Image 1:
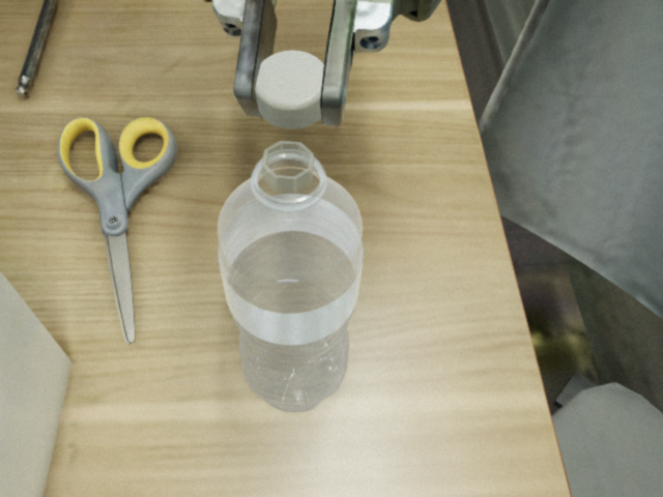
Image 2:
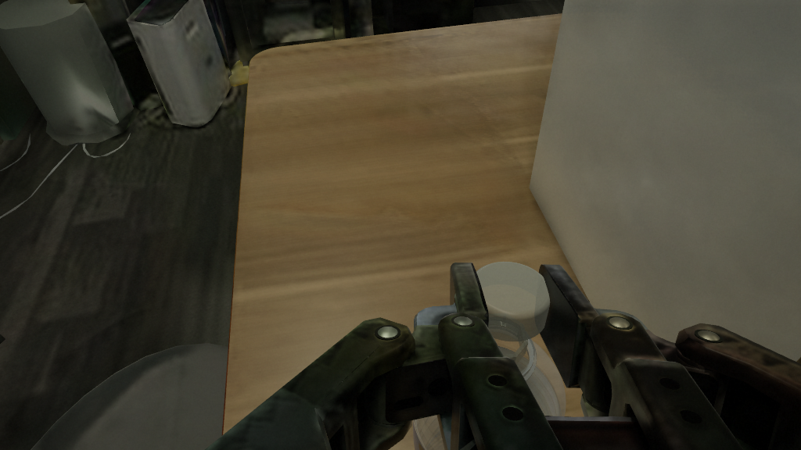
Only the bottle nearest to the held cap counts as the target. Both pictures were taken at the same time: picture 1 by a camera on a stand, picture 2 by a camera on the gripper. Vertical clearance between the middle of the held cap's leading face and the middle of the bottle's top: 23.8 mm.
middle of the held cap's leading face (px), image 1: [293, 99]
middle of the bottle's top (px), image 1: [287, 159]
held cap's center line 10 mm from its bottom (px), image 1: [290, 79]
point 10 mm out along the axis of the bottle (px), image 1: [287, 140]
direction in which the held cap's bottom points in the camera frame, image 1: [0.02, 0.43, 0.90]
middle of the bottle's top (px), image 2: [500, 334]
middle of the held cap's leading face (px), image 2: [506, 311]
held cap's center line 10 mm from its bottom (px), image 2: [510, 288]
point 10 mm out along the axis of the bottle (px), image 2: [503, 319]
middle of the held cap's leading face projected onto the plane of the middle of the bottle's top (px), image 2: [499, 350]
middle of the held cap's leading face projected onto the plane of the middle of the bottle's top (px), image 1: [294, 147]
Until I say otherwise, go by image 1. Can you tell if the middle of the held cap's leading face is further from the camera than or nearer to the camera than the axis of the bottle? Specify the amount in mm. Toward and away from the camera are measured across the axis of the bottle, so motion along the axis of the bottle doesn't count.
6 mm further
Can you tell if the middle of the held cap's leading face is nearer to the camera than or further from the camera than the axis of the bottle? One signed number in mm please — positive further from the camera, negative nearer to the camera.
6
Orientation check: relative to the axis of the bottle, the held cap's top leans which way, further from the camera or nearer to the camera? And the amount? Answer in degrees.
8 deg nearer
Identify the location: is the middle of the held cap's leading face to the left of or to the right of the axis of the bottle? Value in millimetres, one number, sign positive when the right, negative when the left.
2
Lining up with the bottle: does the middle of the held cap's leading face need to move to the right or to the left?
left
